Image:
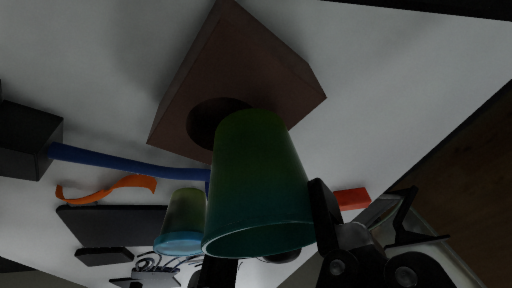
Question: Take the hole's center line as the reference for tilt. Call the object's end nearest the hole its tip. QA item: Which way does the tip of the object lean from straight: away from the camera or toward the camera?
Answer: The tip leans 4° toward the camera.
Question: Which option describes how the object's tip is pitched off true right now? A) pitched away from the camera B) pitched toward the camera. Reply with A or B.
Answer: B
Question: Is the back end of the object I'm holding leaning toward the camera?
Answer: No.
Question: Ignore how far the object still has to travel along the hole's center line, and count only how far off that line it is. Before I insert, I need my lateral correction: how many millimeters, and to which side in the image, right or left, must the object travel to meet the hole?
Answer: 19.3 mm, left
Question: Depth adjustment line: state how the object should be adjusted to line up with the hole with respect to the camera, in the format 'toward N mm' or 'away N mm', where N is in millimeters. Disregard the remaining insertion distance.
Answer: away 2.7 mm
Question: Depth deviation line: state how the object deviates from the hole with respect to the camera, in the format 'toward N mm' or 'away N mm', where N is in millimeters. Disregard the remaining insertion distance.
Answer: toward 2.7 mm
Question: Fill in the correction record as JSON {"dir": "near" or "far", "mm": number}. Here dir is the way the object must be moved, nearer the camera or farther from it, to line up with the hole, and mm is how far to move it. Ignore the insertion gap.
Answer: {"dir": "far", "mm": 2.7}
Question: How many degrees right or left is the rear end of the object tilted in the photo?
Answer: 2° right.
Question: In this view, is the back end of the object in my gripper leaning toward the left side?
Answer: No
